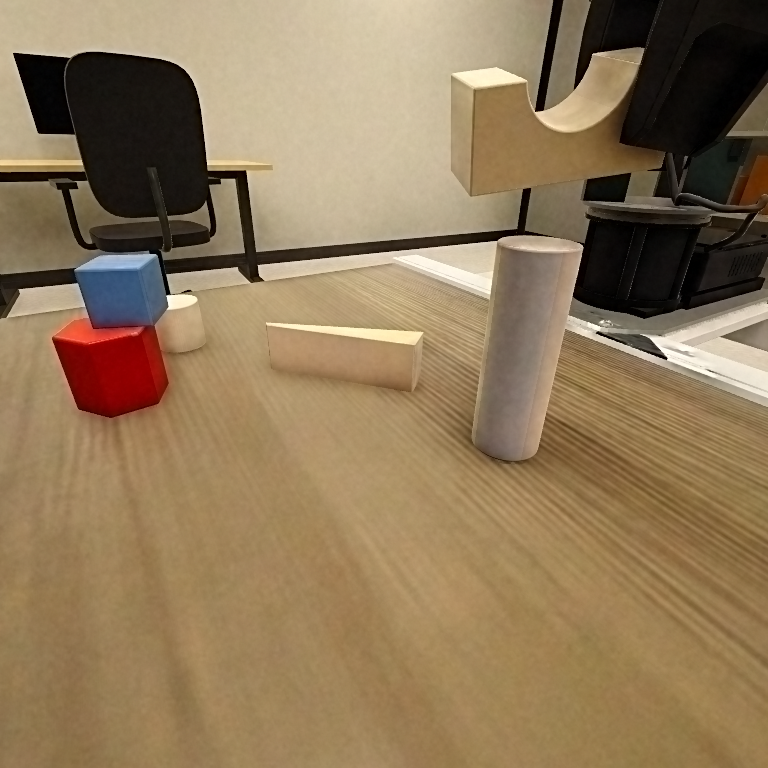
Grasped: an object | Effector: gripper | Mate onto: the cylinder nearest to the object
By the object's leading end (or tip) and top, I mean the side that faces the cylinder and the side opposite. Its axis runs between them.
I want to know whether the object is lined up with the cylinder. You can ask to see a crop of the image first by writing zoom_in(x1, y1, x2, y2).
zoom_in(390, 30, 690, 330)
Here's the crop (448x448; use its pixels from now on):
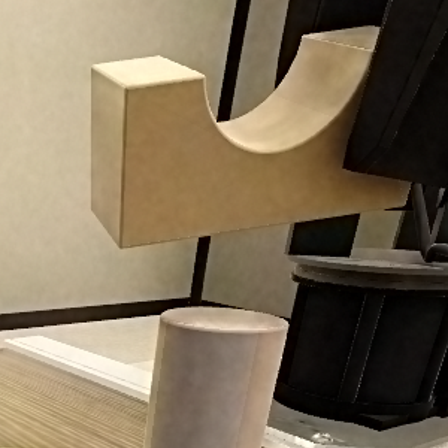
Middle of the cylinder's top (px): (223, 315)
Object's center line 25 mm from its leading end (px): (254, 77)
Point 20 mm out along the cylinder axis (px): (239, 225)
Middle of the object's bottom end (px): (237, 208)
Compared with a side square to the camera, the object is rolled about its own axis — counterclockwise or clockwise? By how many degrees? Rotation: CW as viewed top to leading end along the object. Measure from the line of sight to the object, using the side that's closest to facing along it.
Counterclockwise, 24°
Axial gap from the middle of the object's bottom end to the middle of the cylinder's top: 2.33 cm
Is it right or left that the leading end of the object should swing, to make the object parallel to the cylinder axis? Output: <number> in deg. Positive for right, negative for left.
-2
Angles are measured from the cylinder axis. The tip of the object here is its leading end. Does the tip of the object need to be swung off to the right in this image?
No.
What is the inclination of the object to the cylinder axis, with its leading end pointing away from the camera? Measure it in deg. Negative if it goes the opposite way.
15
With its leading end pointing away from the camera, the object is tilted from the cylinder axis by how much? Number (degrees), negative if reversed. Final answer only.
15
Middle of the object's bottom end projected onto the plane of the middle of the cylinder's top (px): (218, 313)
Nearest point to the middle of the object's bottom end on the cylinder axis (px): (242, 208)
